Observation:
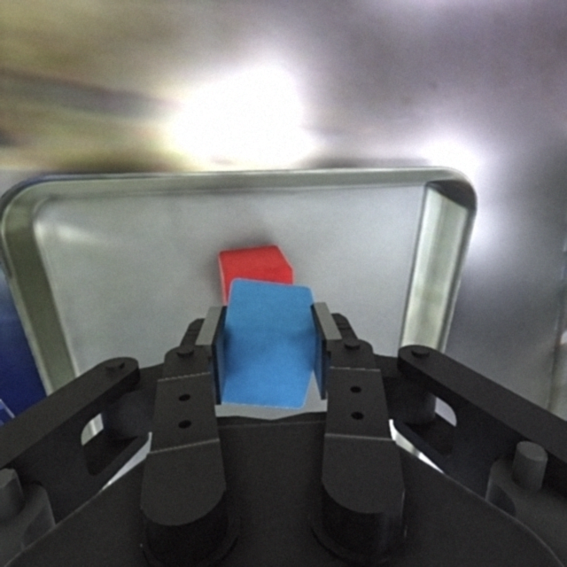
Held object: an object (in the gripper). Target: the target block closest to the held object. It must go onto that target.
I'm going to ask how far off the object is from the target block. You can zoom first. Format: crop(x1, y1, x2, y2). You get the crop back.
crop(120, 200, 320, 400)
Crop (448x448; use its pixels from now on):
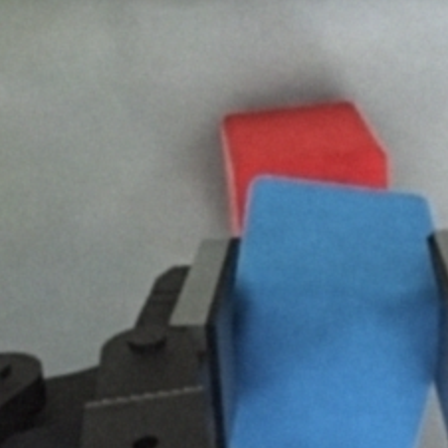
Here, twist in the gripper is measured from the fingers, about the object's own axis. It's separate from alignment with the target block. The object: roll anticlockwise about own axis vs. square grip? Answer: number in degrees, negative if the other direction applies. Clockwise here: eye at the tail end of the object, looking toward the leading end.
-10
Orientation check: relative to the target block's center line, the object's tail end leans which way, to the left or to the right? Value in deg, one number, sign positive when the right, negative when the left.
-11
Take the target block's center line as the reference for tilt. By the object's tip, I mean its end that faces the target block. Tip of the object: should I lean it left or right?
Left.
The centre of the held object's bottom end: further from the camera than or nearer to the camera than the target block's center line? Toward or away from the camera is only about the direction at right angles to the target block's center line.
nearer
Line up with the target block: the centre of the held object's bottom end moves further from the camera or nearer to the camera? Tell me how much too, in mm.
further, 12 mm
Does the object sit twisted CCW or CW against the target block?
It sits twisted 11° CW.
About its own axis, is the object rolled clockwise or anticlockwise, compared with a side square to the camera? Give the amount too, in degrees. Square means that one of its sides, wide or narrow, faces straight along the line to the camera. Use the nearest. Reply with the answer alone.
clockwise, 10°
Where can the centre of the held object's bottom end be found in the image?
(328, 264)
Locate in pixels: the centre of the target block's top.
(317, 238)
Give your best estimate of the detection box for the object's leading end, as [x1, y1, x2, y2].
[233, 170, 429, 347]
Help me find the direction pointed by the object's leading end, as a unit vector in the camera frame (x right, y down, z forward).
[-0.05, -0.47, 0.88]
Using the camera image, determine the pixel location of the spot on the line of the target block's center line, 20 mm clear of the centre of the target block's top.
(335, 282)
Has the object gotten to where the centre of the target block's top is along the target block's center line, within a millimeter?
no
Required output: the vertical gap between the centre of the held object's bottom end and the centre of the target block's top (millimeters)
31 mm
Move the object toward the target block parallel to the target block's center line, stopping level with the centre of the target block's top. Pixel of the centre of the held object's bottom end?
(301, 195)
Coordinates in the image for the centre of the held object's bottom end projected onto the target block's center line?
(345, 310)
